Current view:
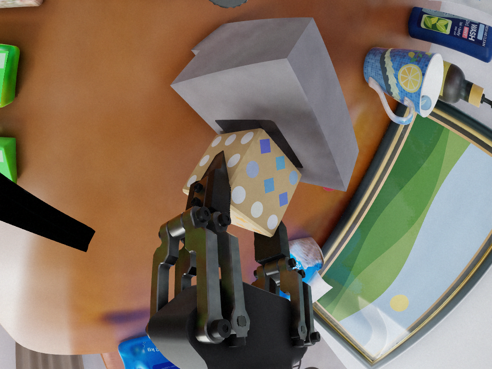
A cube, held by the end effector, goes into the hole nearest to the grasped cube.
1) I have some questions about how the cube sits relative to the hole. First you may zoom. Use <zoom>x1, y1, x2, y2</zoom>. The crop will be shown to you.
<zoom>170, 100, 330, 260</zoom>
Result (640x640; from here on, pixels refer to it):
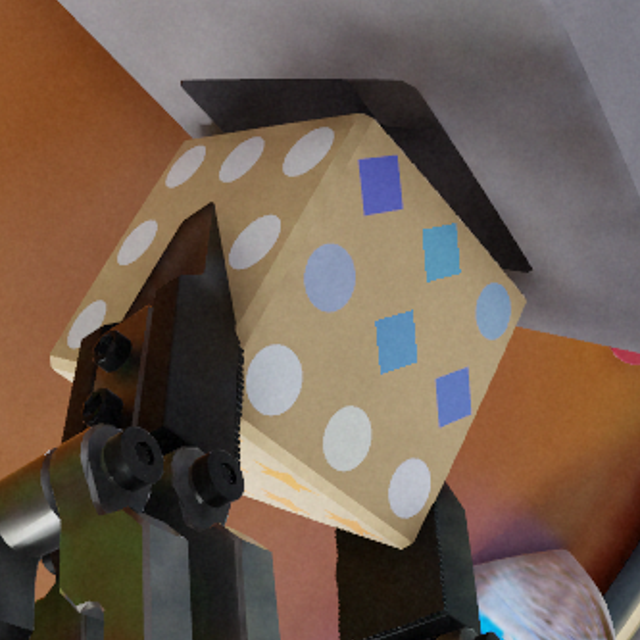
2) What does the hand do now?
Tilt the cube's rear end 3° away from the viewer, pivoting on its leading end. Roll it 10° clockwise, as seen from its rear end. Shift the cube 0.29 cm to the left and 0.86 cm toward the viewer. Then guide it straight in.
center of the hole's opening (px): (357, 175)
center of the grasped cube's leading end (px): (354, 212)
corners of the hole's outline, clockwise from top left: (174, 80), (411, 80), (536, 274), (321, 238)
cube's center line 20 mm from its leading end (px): (307, 299)
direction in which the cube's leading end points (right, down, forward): [0.45, -0.84, 0.30]
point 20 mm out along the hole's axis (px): (308, 266)
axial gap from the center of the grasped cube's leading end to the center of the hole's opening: 0.32 cm
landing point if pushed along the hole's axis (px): (362, 199)
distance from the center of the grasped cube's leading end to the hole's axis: 0.90 cm
